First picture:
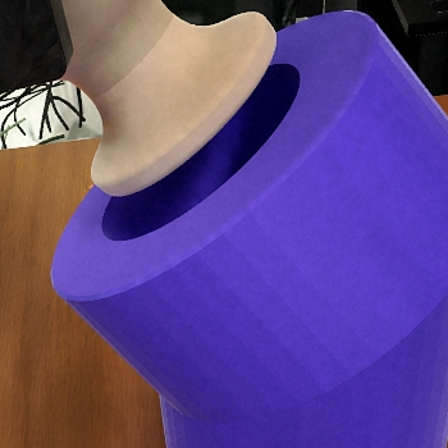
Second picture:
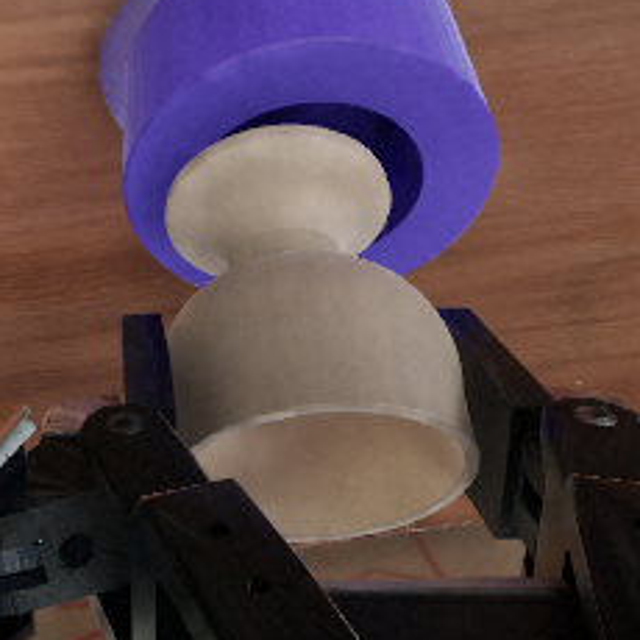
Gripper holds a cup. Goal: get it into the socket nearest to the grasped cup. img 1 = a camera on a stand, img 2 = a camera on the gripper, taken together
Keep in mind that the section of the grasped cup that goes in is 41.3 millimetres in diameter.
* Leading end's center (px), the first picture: (187, 114)
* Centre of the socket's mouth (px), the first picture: (194, 151)
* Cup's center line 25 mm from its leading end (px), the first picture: (91, 17)
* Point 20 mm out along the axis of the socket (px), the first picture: (120, 69)
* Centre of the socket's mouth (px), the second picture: (305, 190)
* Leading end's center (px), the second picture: (274, 200)
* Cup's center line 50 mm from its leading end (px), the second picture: (312, 438)
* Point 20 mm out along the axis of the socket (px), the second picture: (319, 268)
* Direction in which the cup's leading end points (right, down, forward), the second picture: [0.01, -0.77, 0.63]
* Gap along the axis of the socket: 4.3 mm
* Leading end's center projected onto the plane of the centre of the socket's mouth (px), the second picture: (271, 184)
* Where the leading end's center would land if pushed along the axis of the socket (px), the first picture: (202, 131)
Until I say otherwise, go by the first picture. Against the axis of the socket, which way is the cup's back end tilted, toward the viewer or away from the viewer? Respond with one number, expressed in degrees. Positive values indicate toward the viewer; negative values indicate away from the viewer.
1
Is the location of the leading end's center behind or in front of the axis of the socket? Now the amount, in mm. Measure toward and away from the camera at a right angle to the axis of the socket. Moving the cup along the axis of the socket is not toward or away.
Behind, 5.9 mm
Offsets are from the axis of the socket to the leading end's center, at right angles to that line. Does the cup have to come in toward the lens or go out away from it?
in
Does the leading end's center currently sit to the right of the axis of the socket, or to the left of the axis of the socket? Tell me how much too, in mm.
Right, 3.4 mm
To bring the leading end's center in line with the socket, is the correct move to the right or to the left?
Left
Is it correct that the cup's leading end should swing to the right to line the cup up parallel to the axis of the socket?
No
